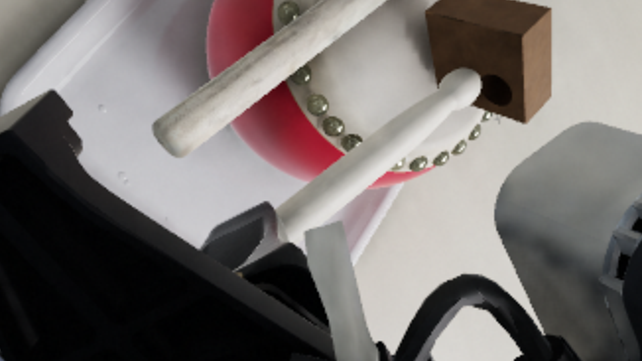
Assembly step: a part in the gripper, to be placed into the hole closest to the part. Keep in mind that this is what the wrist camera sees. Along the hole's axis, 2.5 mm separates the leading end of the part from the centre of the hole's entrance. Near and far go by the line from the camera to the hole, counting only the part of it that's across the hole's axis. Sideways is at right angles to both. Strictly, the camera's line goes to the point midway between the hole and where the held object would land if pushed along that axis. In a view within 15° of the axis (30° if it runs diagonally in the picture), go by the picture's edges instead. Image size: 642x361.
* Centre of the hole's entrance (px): [495, 90]
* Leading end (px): [476, 75]
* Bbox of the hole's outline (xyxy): [479, 74, 512, 105]
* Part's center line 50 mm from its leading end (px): [384, 148]
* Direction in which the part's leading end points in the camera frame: [0.74, -0.59, 0.33]
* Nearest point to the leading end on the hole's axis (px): [492, 93]
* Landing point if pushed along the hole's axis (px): [479, 72]

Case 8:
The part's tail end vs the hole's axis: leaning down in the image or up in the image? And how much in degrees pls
Up, 5.0°

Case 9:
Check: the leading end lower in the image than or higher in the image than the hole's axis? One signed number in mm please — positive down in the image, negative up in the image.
-9.6

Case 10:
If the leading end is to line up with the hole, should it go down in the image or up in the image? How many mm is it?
Down, 9.6 mm

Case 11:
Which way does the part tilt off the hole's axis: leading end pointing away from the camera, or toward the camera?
Toward
